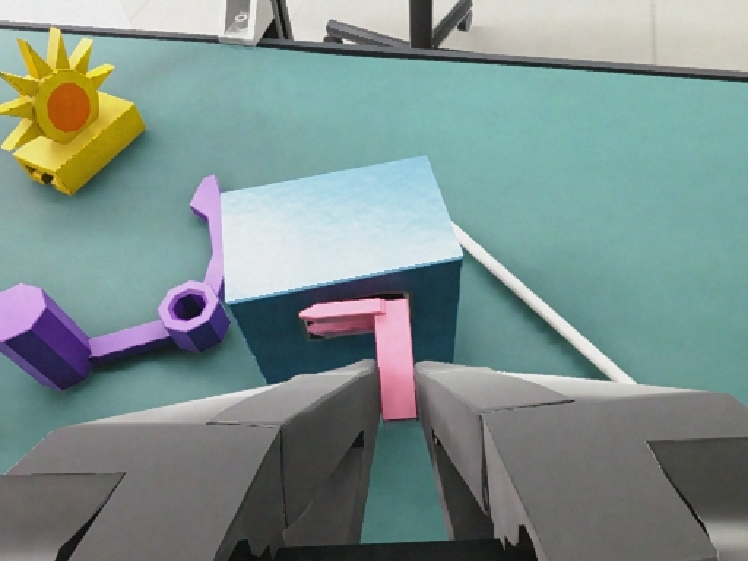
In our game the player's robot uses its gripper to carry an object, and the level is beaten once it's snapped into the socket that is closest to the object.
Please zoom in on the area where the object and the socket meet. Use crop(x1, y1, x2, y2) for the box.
crop(250, 210, 450, 410)
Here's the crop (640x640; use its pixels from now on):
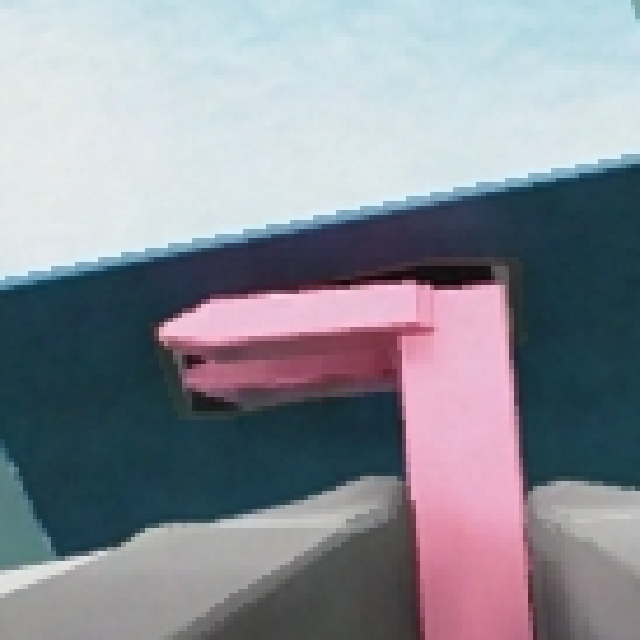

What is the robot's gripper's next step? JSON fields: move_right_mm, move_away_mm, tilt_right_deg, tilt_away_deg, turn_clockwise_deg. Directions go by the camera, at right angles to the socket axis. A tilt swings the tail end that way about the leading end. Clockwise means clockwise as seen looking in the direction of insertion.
{"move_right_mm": 0.2, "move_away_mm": 8.5, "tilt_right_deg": 8, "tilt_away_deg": -12, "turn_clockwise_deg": 2}

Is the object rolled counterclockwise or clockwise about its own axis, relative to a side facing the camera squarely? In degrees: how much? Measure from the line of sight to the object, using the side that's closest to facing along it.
Counterclockwise, 5 degrees

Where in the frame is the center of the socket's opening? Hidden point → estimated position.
(345,338)

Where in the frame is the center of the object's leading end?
(338,323)

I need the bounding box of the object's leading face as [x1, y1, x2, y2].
[159, 282, 505, 364]

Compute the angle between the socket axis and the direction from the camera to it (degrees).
57 degrees

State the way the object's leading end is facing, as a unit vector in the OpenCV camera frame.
[-0.06, -0.91, 0.41]

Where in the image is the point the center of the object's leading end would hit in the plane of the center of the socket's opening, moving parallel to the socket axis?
(329,279)
